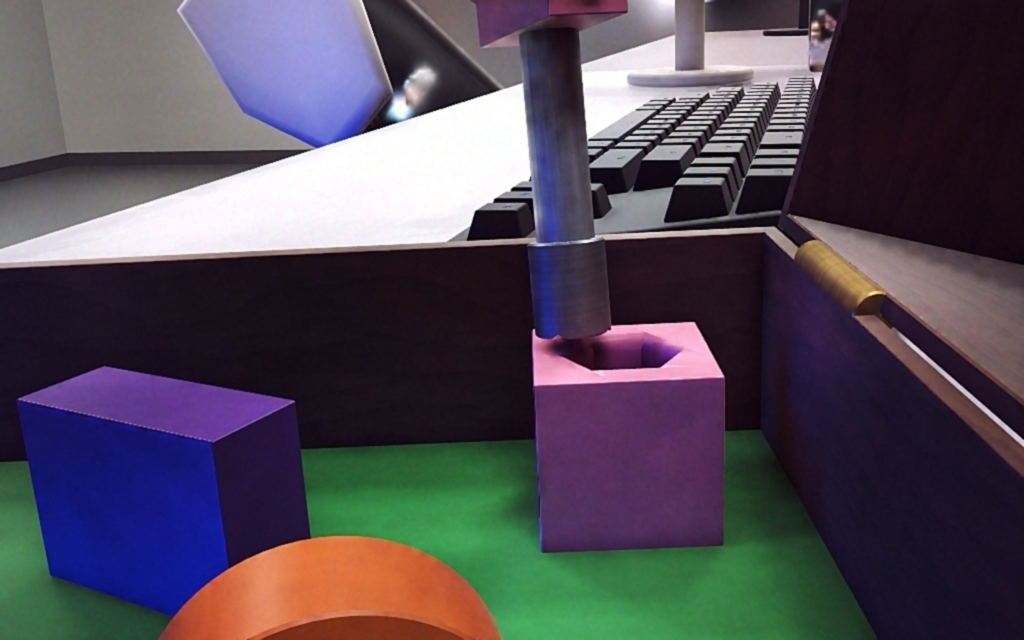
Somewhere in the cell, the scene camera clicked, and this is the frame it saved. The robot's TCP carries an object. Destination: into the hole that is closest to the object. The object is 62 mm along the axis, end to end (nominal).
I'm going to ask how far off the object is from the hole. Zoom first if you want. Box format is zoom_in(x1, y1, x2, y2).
zoom_in(360, 70, 800, 510)
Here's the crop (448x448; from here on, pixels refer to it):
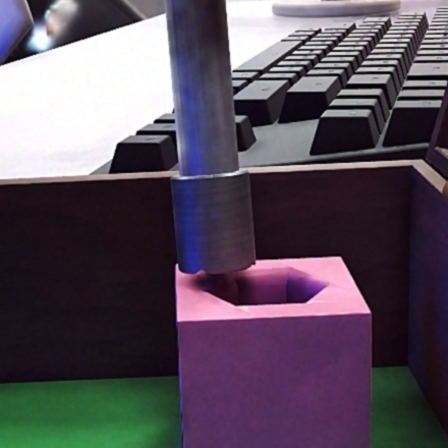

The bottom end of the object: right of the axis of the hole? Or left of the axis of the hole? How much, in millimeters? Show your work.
Lower end at (217, 268), hole at (265, 286)
Gap along the axis ≈ 2.1 mm
Pushed straight in, it lands at (217, 281)
Its miss has a component of 47.0 px left
Scale that way ≈ 6.88 px/mm
Offset = 47.0 / 6.88 = 6.8 mm
Answer: 6.8 mm left

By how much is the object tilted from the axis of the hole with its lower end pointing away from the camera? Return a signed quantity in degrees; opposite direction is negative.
-8

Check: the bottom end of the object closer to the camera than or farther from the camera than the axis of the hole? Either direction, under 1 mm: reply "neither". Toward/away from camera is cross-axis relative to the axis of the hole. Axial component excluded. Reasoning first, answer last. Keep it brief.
Lower end at (217, 268), hole at (265, 286)
Gap along the axis ≈ 2.1 mm
Pushed straight in, it lands at (217, 281)
Its miss has a component of 5.8 px farther from the camera
Scale that way ≈ 2.14 px/mm
Offset = 5.8 / 2.14 = 2.7 mm
Answer: Farther

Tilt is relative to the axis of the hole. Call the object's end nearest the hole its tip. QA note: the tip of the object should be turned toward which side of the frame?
Left
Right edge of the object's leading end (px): (256, 265)
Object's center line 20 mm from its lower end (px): (206, 131)
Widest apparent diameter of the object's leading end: 78 px
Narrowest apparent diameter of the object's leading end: 12 px
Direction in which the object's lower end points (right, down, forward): [0.09, 0.99, 0.14]
